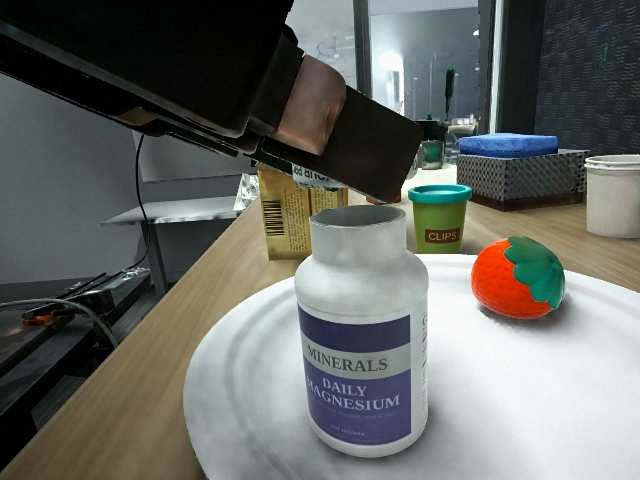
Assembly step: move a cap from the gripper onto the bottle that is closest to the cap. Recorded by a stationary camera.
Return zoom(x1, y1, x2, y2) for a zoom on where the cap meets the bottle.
zoom(240, 90, 440, 290)
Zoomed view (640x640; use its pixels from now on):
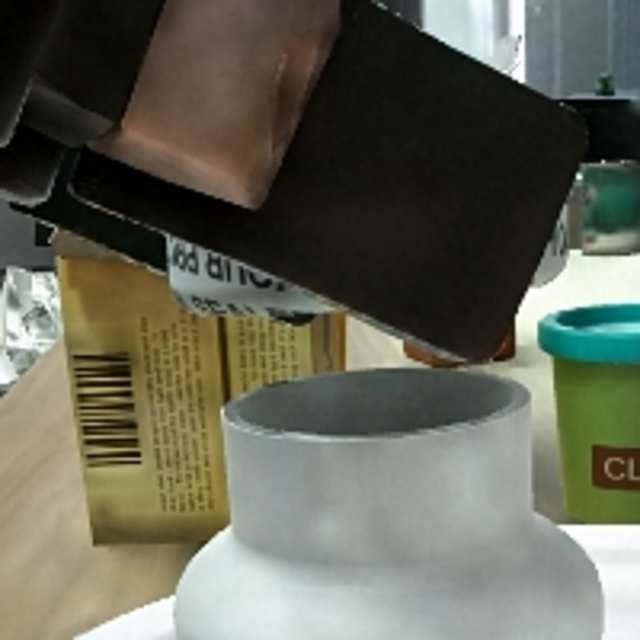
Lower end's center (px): [368, 297]
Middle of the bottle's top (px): [373, 398]
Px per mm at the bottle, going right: 9.6
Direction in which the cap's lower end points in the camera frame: [0.09, 0.98, 0.20]
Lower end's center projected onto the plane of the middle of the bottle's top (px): [372, 398]
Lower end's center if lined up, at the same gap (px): [368, 297]

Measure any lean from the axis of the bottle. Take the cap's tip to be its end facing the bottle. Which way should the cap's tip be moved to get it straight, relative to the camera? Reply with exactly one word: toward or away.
away

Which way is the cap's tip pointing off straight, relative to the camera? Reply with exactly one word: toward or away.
toward

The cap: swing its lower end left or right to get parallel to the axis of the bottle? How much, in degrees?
Left, 1 deg
